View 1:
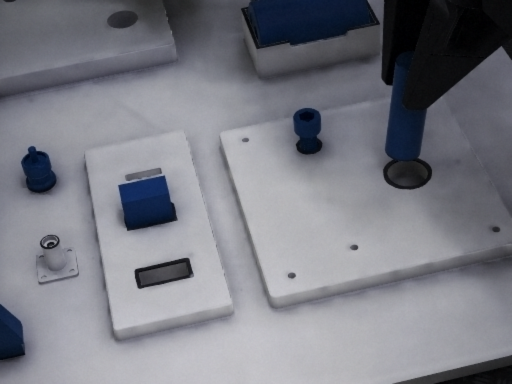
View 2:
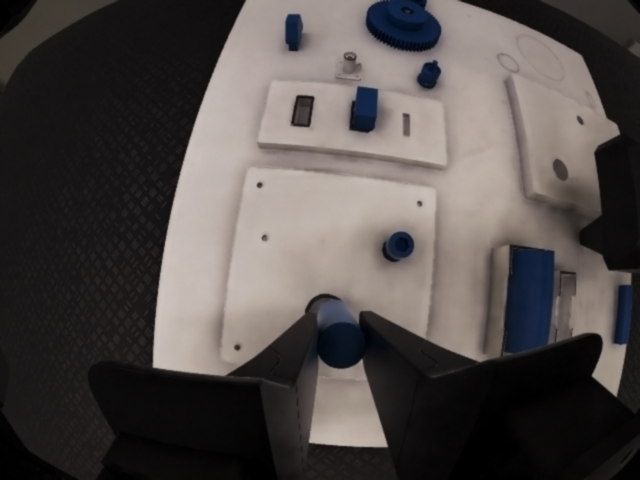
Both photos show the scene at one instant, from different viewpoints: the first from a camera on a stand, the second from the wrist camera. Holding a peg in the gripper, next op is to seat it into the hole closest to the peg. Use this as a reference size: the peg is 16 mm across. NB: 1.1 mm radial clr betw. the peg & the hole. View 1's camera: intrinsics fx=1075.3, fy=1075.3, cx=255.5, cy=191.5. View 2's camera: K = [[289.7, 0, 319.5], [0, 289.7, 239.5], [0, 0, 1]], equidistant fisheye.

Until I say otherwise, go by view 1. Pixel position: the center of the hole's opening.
[407, 172]
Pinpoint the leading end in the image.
[402, 151]
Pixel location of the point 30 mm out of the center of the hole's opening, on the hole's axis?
[408, 122]
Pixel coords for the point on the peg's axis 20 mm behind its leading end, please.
[407, 115]
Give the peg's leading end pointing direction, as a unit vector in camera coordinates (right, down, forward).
[-0.02, 0.75, 0.66]
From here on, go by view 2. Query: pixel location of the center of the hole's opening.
[326, 315]
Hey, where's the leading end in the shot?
[334, 315]
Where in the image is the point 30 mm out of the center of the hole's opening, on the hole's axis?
[327, 322]
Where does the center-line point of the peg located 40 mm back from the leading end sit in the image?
[340, 339]
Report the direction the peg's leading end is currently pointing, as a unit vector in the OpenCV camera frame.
[0.00, 0.05, 1.00]
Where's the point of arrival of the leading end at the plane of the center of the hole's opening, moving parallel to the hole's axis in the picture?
[333, 313]
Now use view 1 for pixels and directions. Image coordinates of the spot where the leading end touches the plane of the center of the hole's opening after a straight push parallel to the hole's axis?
[402, 167]
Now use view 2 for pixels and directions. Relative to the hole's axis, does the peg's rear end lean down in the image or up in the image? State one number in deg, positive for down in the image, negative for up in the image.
6
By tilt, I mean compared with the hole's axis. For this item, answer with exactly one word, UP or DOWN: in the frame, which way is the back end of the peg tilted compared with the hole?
DOWN
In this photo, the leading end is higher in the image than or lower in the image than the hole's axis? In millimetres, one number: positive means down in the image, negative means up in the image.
-0.8
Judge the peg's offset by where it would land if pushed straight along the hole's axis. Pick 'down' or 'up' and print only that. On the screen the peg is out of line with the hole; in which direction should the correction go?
down
